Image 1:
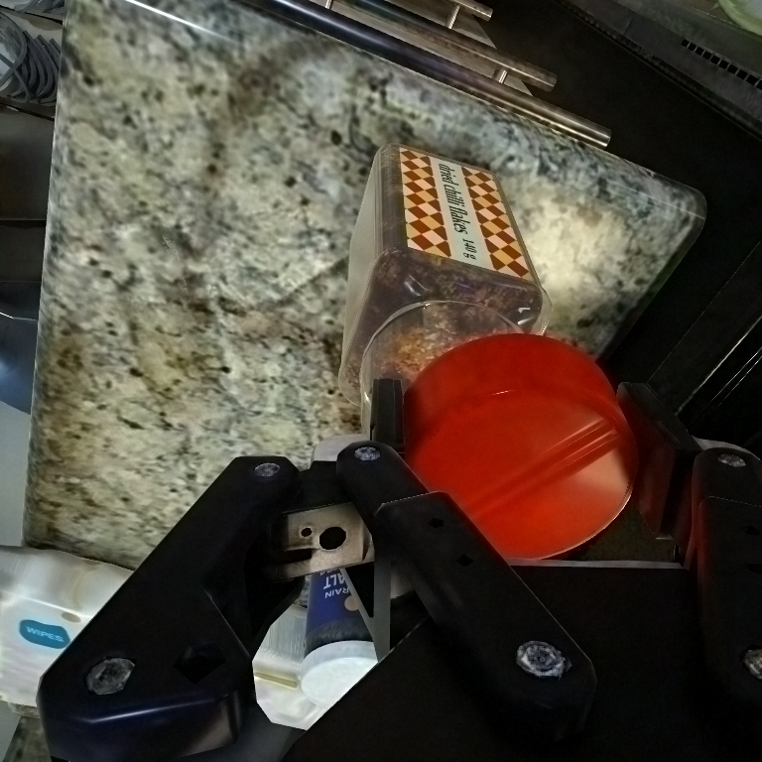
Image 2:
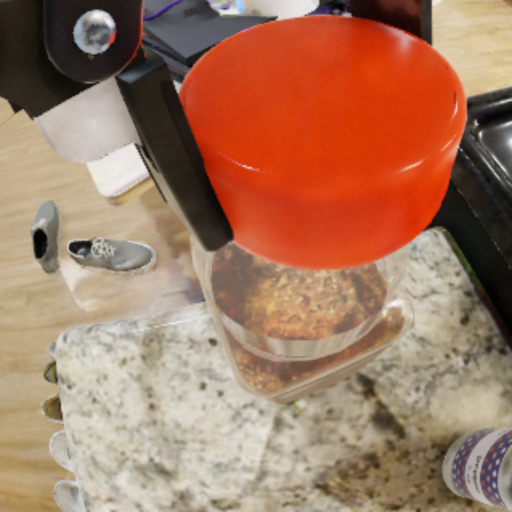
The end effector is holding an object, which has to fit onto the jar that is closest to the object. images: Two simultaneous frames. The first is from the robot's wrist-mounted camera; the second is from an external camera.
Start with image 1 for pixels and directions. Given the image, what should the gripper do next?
Swing the object's back end 5 degrees to the far side, pivoting on its leading end. Shift the object 13 mm left and 4 mm to the far side. Then push it straight on.
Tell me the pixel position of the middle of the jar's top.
(451, 420)
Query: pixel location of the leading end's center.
(504, 428)
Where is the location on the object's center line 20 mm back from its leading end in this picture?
(517, 480)
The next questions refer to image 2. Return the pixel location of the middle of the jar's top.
(300, 230)
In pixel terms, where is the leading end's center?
(322, 154)
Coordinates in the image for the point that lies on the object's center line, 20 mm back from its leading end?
(321, 81)
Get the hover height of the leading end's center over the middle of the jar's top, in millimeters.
11 mm
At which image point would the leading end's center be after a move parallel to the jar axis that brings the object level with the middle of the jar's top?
(319, 184)
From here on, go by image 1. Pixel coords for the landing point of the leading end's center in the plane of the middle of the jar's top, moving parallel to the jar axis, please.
(497, 401)
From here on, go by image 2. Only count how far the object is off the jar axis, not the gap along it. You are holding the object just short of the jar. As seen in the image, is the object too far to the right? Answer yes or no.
Yes
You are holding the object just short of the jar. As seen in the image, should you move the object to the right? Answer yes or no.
No
